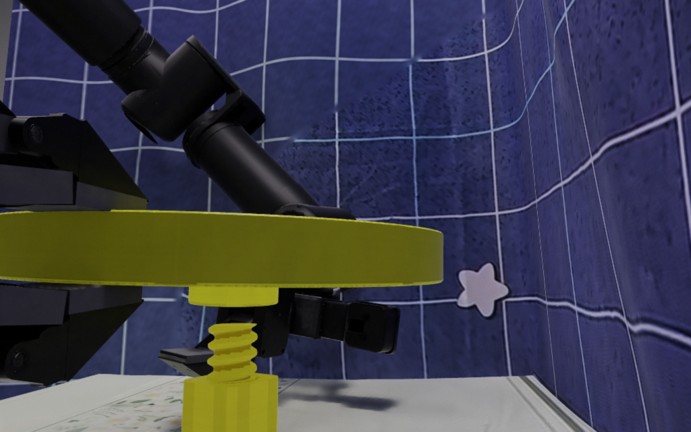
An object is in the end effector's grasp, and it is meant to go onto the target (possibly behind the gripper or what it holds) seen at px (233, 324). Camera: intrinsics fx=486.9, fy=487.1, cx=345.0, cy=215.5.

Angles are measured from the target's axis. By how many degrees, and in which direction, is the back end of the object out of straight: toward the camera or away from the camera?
4°, toward the camera
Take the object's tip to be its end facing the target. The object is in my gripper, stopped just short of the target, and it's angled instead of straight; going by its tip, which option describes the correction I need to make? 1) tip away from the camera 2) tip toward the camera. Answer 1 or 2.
2
